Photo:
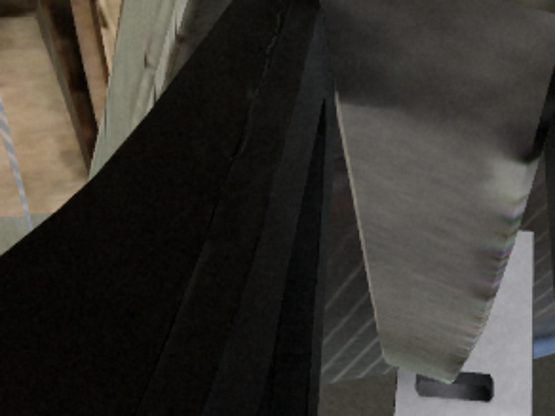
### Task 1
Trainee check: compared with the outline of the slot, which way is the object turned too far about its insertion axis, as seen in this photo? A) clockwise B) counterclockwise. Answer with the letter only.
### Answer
A
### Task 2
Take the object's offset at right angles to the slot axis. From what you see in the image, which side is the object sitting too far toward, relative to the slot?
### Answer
The left
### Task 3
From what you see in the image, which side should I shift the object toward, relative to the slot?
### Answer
The right
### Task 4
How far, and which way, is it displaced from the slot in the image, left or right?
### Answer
10 mm left
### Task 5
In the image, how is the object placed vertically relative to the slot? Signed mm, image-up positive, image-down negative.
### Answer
+5 mm
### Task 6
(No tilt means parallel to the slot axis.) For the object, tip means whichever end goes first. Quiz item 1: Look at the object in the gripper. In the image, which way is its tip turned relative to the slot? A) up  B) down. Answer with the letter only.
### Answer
A
